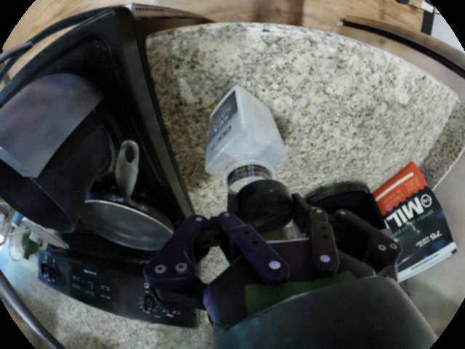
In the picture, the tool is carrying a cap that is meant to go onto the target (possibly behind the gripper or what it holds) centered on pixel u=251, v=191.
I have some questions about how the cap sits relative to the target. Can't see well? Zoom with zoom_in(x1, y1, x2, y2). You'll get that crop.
zoom_in(190, 120, 330, 260)
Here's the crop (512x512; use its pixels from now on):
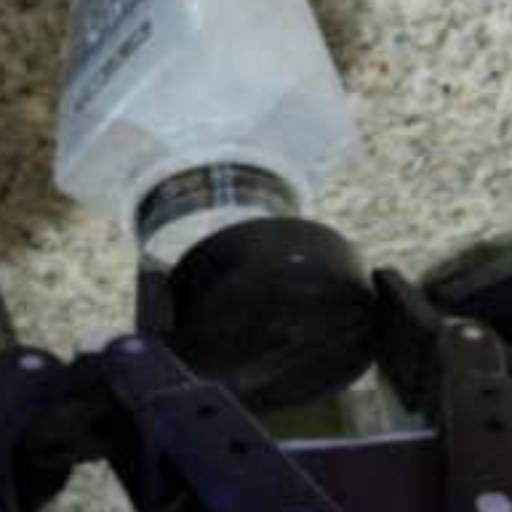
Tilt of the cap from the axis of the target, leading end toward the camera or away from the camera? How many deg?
away, 13°
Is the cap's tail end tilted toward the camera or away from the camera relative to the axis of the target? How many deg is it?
toward, 13°
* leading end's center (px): (266, 297)
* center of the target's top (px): (223, 261)
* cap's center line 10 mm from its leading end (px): (271, 325)
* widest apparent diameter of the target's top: 180 px
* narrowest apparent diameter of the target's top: 104 px
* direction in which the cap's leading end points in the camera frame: [-0.01, -0.58, 0.82]
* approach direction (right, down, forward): [-0.04, -0.75, 0.66]
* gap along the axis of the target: 12.3 mm
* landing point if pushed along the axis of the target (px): (260, 260)
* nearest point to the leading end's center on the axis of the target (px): (228, 299)
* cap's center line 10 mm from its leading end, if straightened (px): (271, 330)
